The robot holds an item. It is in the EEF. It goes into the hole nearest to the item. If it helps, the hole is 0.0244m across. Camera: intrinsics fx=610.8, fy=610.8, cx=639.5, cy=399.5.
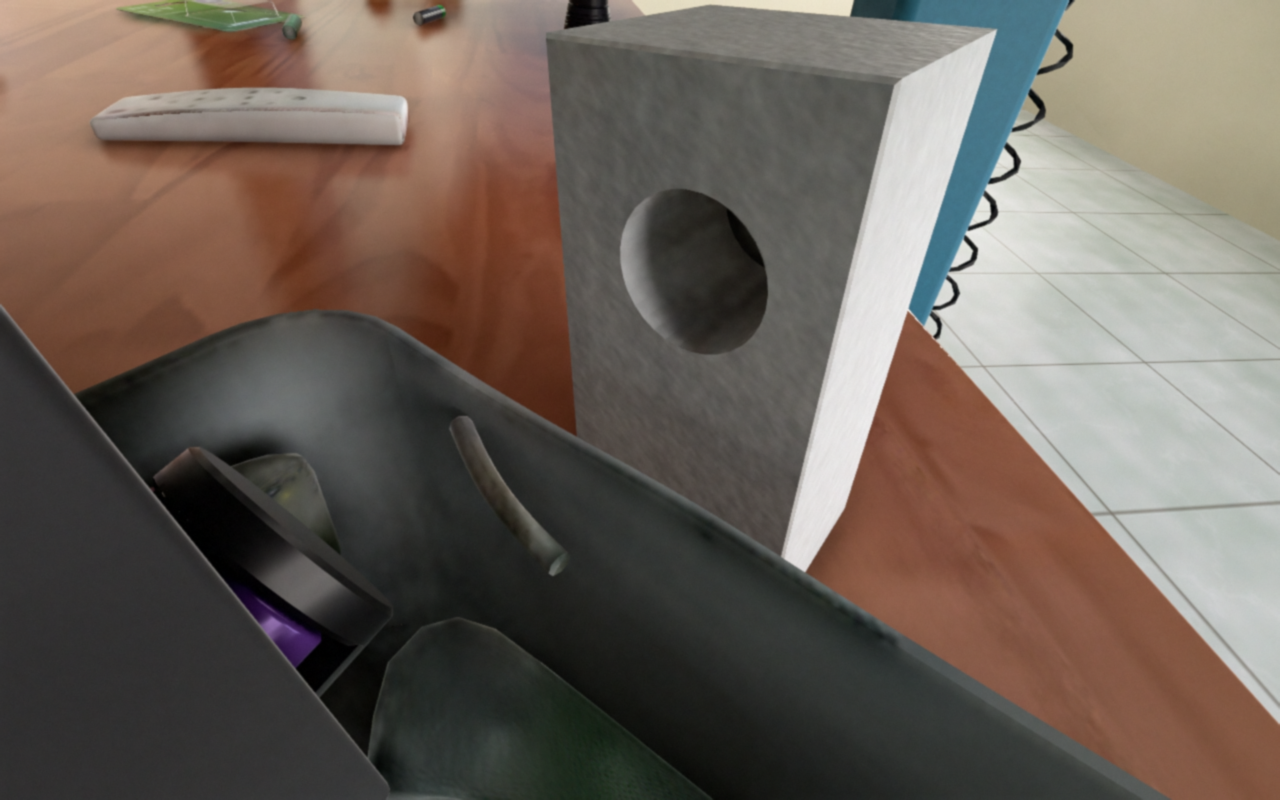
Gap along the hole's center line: 57 mm
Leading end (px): [301, 530]
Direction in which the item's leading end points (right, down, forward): [0.59, -0.69, 0.41]
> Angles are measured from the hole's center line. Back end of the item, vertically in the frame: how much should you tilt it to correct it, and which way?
11°, up
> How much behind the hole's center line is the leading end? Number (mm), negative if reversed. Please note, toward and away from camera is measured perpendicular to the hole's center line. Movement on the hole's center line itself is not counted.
3
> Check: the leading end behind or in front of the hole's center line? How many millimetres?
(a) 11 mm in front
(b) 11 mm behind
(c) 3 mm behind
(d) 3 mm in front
c
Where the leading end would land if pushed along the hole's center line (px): [670, 281]
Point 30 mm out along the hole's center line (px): [542, 378]
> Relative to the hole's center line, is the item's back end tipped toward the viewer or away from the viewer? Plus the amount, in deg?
Away, 13°
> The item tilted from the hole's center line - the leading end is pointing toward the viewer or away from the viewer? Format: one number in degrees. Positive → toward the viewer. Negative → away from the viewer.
13
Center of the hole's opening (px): [688, 277]
